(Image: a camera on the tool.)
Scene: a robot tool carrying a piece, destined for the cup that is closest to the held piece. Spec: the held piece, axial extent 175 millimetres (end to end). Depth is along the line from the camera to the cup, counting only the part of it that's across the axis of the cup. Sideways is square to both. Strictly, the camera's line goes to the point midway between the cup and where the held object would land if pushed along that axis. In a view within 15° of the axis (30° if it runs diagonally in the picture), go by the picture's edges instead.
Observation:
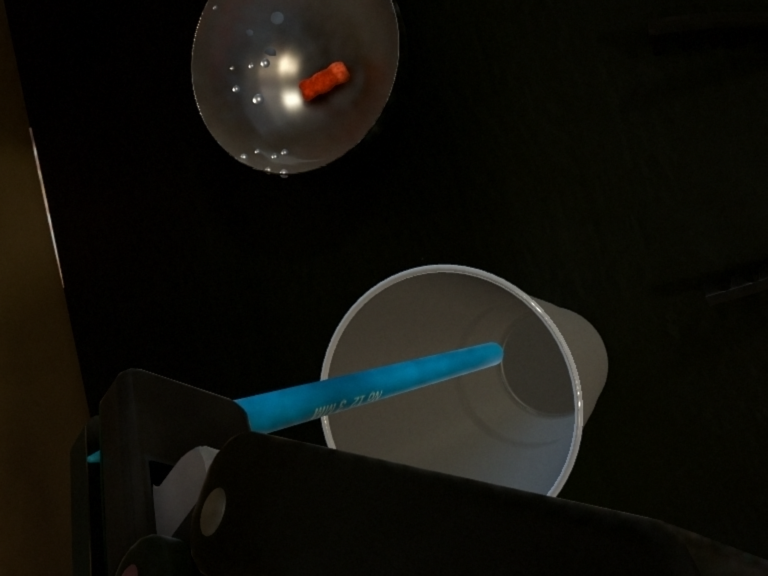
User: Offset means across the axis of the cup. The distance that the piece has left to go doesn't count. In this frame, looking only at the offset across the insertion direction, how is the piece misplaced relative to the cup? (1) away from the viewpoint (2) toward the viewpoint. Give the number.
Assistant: 2

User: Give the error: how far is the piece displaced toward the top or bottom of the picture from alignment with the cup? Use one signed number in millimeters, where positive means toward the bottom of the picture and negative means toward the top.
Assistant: -10 mm

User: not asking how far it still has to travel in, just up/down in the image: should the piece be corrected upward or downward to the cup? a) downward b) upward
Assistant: a

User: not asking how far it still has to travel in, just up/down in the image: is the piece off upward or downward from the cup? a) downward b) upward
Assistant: b

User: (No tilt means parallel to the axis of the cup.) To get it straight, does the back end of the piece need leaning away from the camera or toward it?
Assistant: Toward the camera
